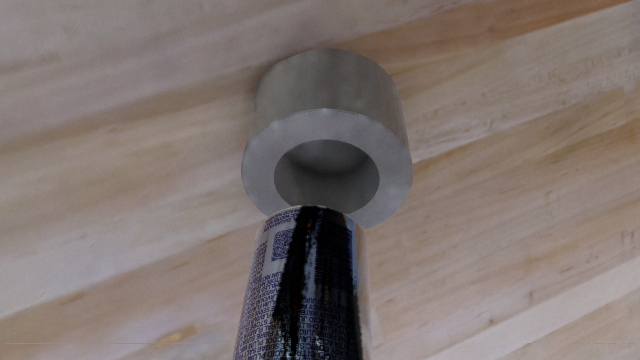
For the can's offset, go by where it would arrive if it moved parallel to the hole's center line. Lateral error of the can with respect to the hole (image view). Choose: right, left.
Left
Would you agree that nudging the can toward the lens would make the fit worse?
No
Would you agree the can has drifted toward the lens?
No
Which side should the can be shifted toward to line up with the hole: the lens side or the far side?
the lens side
